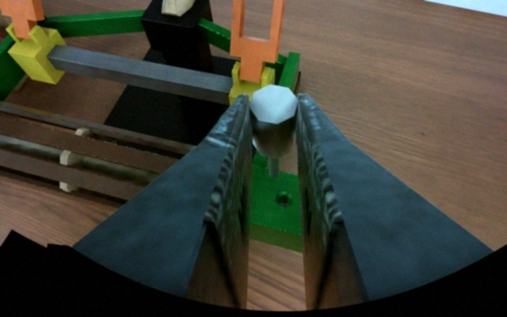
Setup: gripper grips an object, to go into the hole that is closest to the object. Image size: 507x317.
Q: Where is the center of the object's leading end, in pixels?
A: (274, 178)

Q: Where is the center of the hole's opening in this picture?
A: (284, 199)

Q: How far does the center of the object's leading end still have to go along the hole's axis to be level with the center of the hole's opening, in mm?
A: 9 mm

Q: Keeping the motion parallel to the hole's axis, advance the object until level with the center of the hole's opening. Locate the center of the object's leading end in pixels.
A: (274, 186)

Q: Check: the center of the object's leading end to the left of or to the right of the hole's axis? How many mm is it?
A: 5 mm left

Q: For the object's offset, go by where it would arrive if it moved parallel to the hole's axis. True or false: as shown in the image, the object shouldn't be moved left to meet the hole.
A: True

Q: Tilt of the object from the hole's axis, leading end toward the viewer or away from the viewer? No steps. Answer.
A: Away

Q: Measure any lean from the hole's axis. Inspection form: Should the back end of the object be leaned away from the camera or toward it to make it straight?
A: The back end should be leaned 1.7° away from the camera.

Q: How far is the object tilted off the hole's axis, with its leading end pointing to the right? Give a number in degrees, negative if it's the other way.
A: +0.7

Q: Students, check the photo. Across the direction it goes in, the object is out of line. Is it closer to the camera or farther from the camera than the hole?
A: Farther

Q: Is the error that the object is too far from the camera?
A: Yes

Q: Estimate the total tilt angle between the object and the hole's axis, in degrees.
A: 1.8
